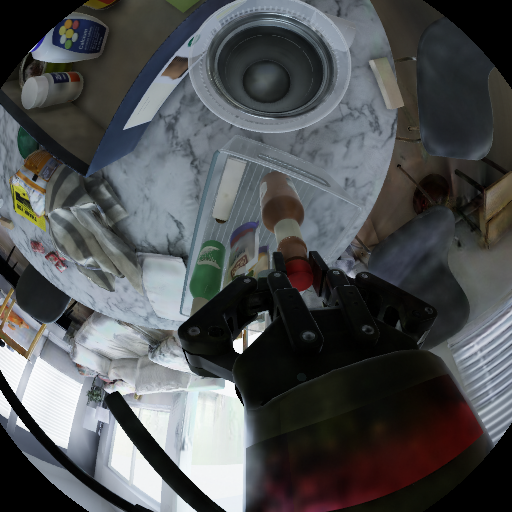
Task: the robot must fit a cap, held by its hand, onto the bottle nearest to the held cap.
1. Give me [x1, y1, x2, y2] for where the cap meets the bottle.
[240, 220, 340, 320]
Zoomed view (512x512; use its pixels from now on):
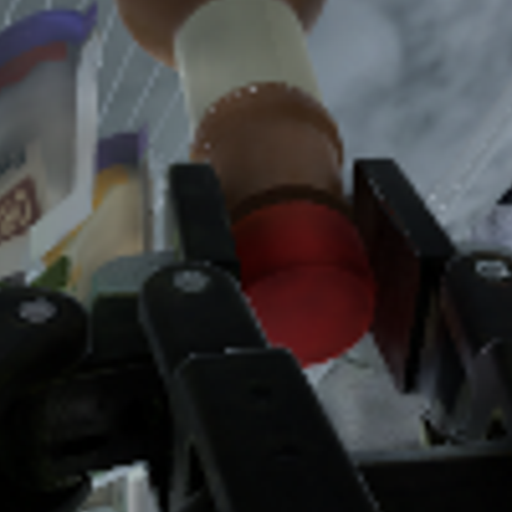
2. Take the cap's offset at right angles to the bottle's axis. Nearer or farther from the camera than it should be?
farther
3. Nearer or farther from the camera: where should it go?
nearer
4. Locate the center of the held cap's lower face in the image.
[286, 261]
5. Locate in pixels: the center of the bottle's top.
[284, 239]
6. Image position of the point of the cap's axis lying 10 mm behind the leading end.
[295, 308]
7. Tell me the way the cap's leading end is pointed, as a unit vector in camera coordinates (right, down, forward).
[0.00, -0.65, 0.76]
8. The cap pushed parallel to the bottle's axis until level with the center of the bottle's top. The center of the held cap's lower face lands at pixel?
[283, 248]
